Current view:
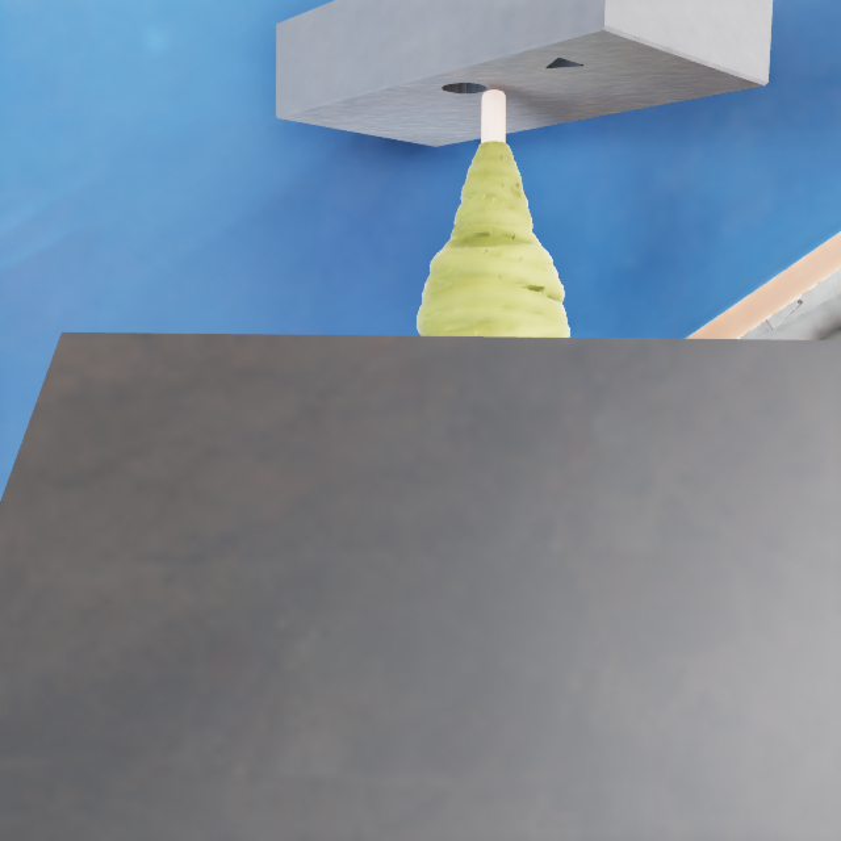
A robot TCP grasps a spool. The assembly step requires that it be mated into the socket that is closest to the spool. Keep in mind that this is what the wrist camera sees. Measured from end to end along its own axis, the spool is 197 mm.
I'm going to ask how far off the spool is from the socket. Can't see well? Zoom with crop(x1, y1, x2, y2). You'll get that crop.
crop(380, 20, 620, 260)
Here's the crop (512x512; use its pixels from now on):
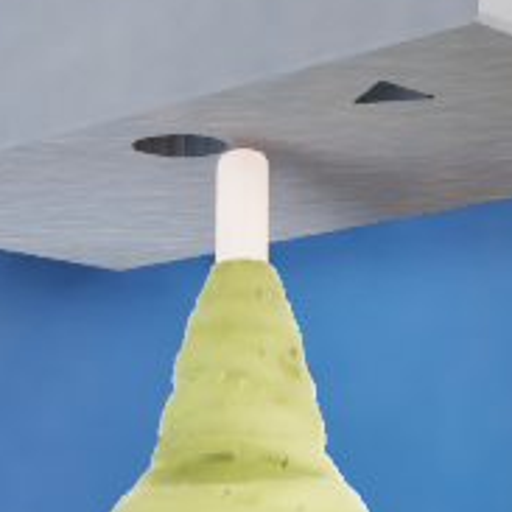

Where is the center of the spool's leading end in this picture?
(242, 157)

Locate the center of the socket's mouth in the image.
(180, 146)

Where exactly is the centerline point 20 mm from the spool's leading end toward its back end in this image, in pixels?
(240, 385)

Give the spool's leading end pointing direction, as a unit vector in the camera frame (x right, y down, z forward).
[0.02, -1.00, 0.07]

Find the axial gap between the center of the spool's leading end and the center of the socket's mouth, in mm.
1 mm

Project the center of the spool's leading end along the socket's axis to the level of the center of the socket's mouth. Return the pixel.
(243, 140)

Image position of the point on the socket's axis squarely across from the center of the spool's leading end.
(180, 162)

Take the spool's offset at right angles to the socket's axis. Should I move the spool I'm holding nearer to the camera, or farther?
I should move it farther.

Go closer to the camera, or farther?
Farther.

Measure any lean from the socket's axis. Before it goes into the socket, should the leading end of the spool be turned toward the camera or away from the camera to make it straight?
toward

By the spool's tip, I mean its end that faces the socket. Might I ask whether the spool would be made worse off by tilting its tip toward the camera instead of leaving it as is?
No
